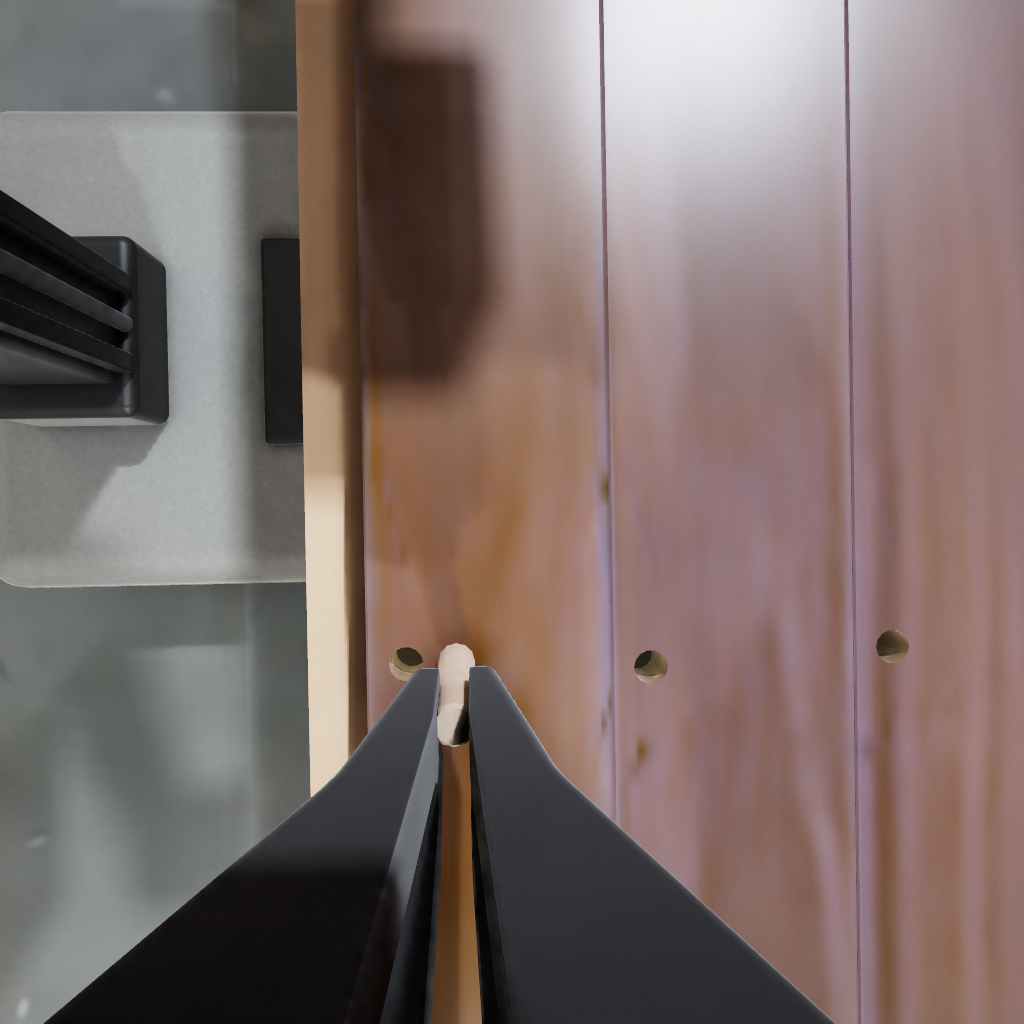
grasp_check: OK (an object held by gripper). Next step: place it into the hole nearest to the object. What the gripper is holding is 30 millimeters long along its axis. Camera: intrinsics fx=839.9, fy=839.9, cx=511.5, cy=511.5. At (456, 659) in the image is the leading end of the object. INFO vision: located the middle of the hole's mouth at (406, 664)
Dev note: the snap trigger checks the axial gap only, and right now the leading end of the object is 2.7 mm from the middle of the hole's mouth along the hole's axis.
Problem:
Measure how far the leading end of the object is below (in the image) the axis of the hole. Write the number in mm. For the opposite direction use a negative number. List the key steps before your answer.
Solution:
Leading end at (456, 659), hole at (406, 664)
Gap along the axis ≈ 2.7 mm
Pushed straight in, it lands at (457, 656)
Its miss has a component of 7.3 px toward the top of the picture
Scale that way ≈ 6.24 px/mm
Offset = 7.3 / 6.24 = 1.2 mm
Final answer: -1.2
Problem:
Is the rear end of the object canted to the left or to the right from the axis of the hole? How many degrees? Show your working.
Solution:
Leading end at (456, 659)
30 mm back along its center line: (453, 726)
If it were straight, that would be at (450, 705)
The difference has a component of 3.0 px to the right
At about 8.26 px/mm, that's 3.0 / 8.26 = 0.4 mm
Its rear end leans asin(0.4 / 30) = 1° that way, so its leading end points to the left
Final answer: right, 1 degree
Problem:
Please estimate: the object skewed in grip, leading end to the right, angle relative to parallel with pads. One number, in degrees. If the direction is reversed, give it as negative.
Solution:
-1
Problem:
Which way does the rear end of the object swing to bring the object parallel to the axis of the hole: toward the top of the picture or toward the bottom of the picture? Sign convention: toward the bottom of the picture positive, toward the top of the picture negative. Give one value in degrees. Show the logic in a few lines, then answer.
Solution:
Leading end at (456, 659)
30 mm back along its center line: (453, 726)
If it were straight, that would be at (450, 705)
The difference has a component of 21.0 px toward the bottom of the picture
At about 8.22 px/mm, that's 21.0 / 8.22 = 2.6 mm
Its rear end leans asin(2.6 / 30) = 5° that way, so its leading end points toward the top of the picture
Final answer: -5
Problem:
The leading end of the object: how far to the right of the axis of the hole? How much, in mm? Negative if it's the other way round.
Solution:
8.1
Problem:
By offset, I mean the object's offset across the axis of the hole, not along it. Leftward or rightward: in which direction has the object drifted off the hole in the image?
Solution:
Rightward
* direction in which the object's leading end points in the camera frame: [-0.05, -0.10, 0.99]
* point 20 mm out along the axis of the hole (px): (393, 692)
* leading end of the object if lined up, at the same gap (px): (404, 667)
